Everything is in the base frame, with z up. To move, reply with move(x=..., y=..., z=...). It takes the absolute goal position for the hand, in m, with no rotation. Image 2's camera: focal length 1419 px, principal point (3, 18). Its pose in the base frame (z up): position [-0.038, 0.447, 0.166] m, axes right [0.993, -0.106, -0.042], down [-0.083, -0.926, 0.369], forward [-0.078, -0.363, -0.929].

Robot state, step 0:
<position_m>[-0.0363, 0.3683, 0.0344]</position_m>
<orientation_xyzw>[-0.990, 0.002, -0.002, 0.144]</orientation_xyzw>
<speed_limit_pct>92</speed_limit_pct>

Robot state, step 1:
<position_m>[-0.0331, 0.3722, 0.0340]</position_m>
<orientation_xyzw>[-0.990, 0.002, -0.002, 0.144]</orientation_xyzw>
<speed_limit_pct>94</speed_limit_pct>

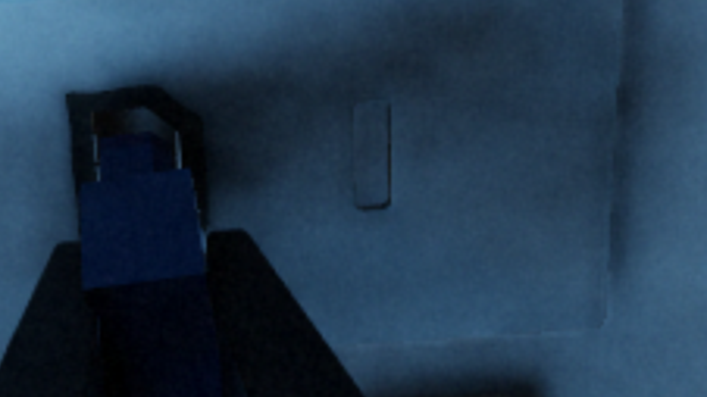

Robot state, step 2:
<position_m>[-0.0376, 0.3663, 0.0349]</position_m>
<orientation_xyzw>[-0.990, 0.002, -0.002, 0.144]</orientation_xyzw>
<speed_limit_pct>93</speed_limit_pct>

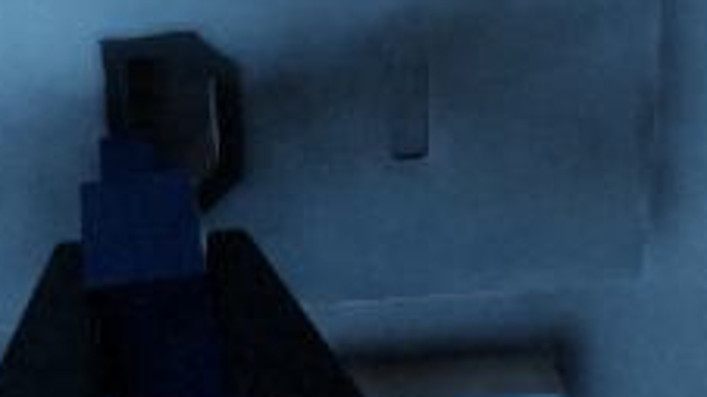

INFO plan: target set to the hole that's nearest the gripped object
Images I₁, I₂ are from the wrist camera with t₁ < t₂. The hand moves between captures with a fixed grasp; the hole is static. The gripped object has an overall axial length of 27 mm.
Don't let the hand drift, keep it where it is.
move(x=-0.0376, y=0.3663, z=0.0349)
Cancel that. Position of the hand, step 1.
[-0.0331, 0.3722, 0.0340]
